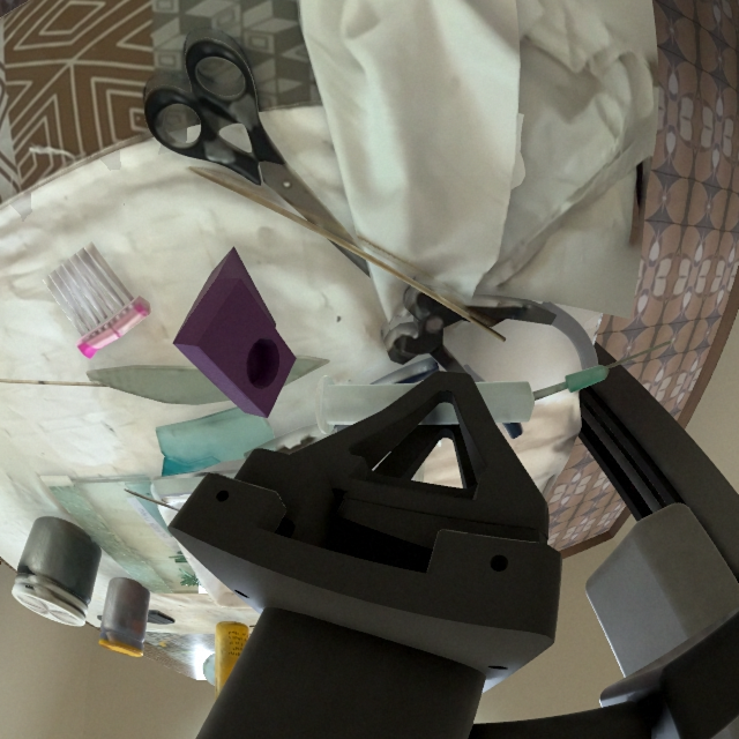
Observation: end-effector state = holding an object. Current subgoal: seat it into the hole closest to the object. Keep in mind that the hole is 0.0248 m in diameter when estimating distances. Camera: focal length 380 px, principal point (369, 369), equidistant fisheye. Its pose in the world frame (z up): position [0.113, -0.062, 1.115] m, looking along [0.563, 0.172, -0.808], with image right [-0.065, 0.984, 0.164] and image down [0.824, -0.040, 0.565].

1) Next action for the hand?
Swing the object's tail end 9.4° toward the bottom of the picture and 10.9° to the near side, pivoting on its leading end. Move the object 13.7 mm toward the top of the picture and 8.2 mm to the far side. Then push it straight in.
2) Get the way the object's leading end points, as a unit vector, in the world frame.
[0.20, -0.93, -0.31]
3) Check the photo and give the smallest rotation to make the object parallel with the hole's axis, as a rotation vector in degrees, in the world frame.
[14, 3, 1]
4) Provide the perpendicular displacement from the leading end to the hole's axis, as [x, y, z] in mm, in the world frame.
[-6.0, 7.1, -13.0]
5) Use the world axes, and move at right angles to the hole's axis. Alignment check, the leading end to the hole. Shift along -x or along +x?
-x
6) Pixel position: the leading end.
(324, 404)
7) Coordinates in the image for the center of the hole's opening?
(263, 363)
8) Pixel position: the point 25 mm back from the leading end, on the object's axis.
(385, 404)
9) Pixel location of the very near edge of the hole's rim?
(246, 359)
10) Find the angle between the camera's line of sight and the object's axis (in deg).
71.2
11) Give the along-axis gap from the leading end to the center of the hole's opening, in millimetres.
41.8
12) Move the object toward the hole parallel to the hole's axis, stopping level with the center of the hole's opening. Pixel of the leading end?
(248, 390)
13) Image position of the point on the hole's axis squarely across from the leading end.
(339, 373)
